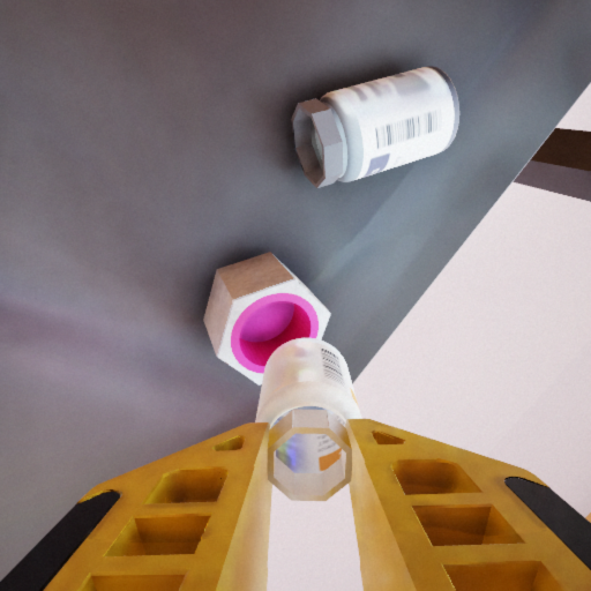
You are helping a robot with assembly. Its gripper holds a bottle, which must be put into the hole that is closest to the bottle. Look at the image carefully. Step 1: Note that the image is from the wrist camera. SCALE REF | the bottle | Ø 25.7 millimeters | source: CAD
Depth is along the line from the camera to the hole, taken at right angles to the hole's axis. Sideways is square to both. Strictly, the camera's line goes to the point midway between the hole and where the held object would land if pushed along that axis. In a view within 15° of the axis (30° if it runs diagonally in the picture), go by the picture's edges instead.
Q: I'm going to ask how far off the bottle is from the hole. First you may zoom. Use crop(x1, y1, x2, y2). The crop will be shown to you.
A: crop(240, 260, 530, 550)
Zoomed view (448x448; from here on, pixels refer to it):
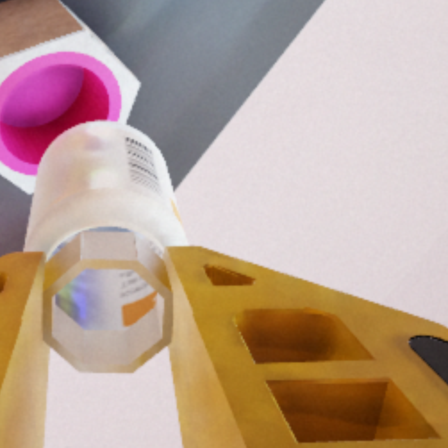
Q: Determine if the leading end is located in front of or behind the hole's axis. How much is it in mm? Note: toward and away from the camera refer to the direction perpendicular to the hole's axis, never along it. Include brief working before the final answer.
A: Leading end at x=102, y=179, hole at x=55, y=116
Gap along the axis ≈ 29.2 mm
Pushed straight in, it lands at x=55, y=107
Its miss has a component of 8.2 px toward the viewer
Scale that way ≈ 3.43 px/mm
Offset = 8.2 / 3.43 = 2.4 mm
=> In front, 2.4 mm
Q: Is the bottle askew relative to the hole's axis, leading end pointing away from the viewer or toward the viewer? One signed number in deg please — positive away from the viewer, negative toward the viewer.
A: 21
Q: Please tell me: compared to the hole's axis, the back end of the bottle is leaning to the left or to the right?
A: Left
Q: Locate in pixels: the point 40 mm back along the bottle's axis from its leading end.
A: x=108, y=308
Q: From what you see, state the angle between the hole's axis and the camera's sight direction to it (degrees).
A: 36°
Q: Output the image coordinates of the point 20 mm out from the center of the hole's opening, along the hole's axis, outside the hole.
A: x=85, y=164
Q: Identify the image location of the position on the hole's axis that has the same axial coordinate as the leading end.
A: x=102, y=190
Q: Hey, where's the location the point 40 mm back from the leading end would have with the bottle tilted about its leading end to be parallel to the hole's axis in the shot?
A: x=206, y=340
